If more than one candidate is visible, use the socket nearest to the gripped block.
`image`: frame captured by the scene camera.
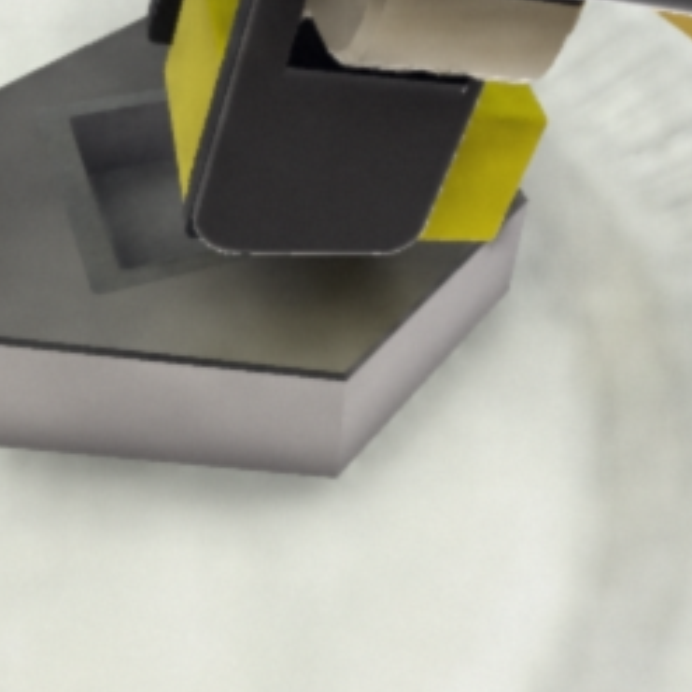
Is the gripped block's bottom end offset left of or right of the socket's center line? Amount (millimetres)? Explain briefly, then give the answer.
Lower end at (327, 157), socket at (239, 159)
Gap along the axis ≈ 15.3 mm
Pushed straight in, it lands at (320, 256)
Its miss has a component of 85.0 px right
Scale that way ≈ 8.49 px/mm
Offset = 85.0 / 8.49 = 10.0 mm
Answer: right, 10.0 mm
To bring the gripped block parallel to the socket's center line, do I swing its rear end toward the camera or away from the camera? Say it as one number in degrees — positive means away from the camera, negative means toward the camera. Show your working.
If it were straight, the gripped block would be seen about 50° from end-on
It's seen about 53° from end-on
Its rear end leans 53 - 50 = 3° away from the camera, so its lower end points toward the camera
Answer: -3
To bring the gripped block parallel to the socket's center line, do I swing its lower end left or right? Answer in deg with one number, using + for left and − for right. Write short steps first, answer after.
Lower end at (327, 157)
10 mm back along its center line: (352, 85)
If it were straight, that would be at (332, 84)
The difference has a component of 20.2 px right
At about 9.76 px/mm, that's 20.2 / 9.76 = 2.1 mm
Its rear end leans asin(2.1 / 10) = 12° that way, so its lower end points left
Answer: -12
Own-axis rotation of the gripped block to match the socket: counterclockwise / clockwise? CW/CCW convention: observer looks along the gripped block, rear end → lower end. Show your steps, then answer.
Across its lower end, its midline runs from (173, 147) to (461, 166)
Matched to the socket, that would run from (178, 164) to (453, 151)
So it's rolled about 9° clockwise
Answer: counterclockwise
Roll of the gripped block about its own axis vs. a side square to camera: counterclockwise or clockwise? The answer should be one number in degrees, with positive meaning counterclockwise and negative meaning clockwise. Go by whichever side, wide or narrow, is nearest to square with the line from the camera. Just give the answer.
23
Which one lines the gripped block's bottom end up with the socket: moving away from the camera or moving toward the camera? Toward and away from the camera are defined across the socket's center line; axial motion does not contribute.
away
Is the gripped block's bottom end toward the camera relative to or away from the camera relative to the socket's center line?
toward
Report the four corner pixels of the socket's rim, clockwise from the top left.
(67, 116), (330, 72), (411, 201), (119, 271)
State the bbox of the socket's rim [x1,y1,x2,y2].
[67, 72, 411, 271]
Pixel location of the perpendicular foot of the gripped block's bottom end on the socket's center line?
(240, 61)
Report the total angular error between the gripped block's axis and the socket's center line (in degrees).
12 deg
